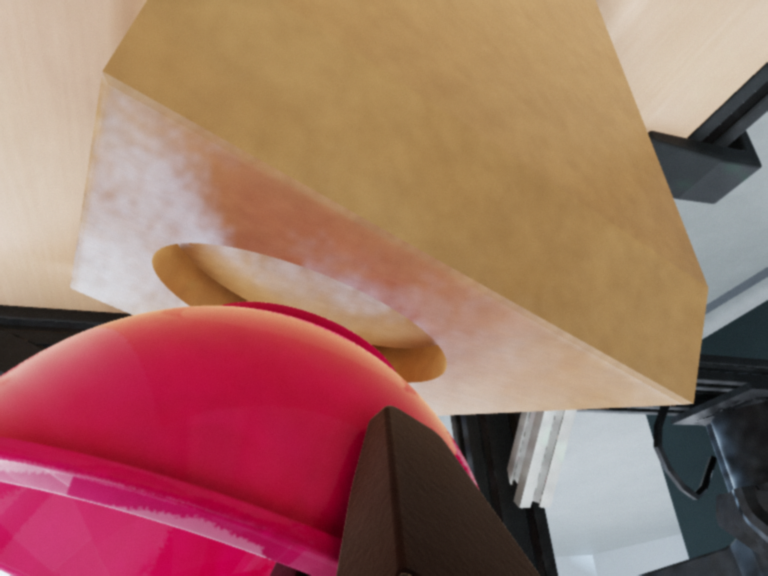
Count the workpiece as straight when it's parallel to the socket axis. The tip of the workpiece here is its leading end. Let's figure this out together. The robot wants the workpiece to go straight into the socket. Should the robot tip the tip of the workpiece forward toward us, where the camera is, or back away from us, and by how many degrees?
Forward toward us, 16.3 degrees.

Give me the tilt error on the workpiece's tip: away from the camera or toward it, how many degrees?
Away from the camera, 16.3°

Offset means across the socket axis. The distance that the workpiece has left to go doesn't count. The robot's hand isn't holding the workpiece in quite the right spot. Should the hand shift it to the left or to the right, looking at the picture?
It should shift it to the left.

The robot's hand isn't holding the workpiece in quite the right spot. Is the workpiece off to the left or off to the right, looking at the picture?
It's off to the right.

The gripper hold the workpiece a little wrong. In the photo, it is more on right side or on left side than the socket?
Right side
